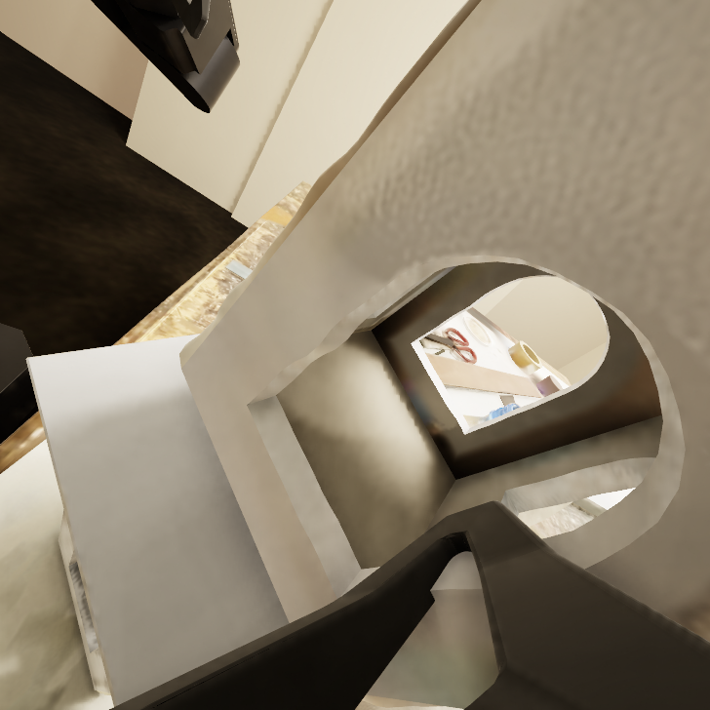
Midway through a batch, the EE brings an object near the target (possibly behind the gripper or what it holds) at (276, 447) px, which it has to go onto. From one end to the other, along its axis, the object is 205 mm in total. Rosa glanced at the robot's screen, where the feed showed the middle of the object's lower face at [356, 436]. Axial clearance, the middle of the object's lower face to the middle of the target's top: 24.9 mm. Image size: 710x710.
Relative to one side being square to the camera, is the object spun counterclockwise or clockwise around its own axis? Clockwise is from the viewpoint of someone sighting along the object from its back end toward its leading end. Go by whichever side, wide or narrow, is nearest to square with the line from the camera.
Counterclockwise
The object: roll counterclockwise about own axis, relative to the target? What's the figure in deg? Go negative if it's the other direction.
1.2
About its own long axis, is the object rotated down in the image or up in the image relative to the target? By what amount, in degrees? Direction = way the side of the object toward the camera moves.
1.2° down
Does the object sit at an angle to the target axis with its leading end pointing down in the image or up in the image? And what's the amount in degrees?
7.2° up
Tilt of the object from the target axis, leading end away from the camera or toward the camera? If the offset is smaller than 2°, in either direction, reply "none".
Toward
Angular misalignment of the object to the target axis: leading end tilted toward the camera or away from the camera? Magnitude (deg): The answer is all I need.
2.4° toward
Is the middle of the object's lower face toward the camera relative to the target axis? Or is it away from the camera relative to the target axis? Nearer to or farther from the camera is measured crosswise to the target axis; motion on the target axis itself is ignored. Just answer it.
Away
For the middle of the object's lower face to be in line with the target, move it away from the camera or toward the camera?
Toward
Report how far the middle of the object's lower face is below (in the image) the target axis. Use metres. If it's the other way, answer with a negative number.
0.017
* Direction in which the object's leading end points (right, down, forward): [-0.70, 0.50, 0.51]
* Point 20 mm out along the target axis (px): [298, 426]
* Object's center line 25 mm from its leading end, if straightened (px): [395, 407]
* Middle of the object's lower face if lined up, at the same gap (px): [305, 421]
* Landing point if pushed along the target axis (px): [324, 459]
